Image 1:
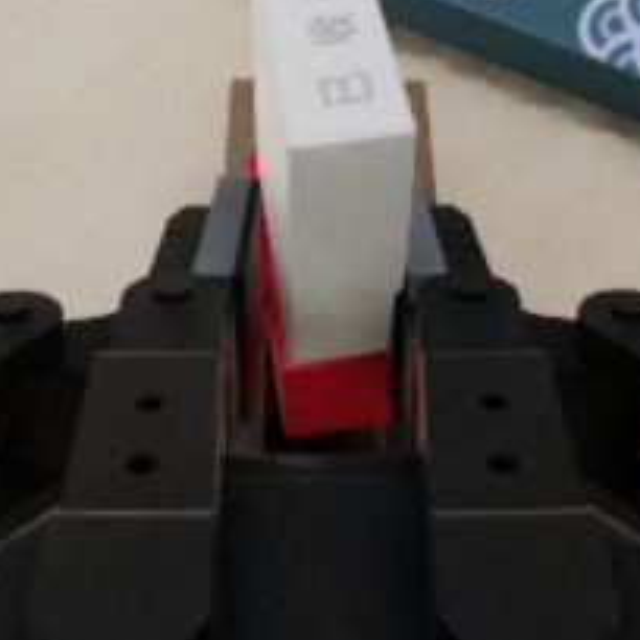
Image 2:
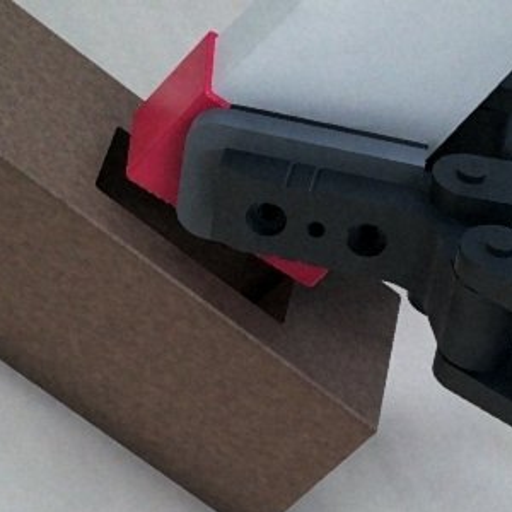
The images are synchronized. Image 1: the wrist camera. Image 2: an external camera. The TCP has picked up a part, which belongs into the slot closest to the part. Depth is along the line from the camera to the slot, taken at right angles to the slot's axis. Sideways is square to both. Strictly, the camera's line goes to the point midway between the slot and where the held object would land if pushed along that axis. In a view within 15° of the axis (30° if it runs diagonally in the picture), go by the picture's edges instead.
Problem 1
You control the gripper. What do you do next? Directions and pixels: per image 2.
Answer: Turn the part 9° clockwise, as seen from its tail end. Then push it straight in.

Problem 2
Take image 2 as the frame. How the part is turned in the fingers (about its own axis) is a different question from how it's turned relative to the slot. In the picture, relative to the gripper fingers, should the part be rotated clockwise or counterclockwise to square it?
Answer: It should be rotated clockwise.

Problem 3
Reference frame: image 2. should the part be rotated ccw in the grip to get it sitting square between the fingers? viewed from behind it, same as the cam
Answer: no

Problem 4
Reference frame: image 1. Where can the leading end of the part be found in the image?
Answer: (322, 323)

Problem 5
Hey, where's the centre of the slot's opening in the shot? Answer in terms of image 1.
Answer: (320, 343)

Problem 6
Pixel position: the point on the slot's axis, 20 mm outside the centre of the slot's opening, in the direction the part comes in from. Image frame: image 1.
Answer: (322, 279)

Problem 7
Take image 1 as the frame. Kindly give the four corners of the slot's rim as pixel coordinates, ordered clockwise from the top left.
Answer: (264, 243), (374, 243), (384, 453), (259, 453)

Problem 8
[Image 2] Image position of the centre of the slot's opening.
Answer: (200, 224)

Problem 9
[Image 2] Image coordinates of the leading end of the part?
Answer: (222, 201)

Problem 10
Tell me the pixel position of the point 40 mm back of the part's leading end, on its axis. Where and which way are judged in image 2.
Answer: (372, 47)

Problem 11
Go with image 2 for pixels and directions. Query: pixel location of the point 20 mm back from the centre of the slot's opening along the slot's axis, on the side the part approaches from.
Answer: (273, 151)

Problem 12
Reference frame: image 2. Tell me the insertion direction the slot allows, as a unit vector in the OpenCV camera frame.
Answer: [-0.63, 0.57, 0.52]

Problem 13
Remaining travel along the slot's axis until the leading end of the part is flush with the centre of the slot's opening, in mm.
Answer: 6.3 mm

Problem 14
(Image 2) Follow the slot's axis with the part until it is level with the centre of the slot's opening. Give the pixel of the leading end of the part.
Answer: (199, 223)

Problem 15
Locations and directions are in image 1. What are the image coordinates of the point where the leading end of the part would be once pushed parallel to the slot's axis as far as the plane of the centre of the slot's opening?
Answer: (322, 342)

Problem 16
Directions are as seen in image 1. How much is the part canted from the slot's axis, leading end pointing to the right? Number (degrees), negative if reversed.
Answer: 0

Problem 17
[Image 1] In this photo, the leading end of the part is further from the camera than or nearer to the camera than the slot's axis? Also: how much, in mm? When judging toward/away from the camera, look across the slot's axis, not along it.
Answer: further, 0.1 mm
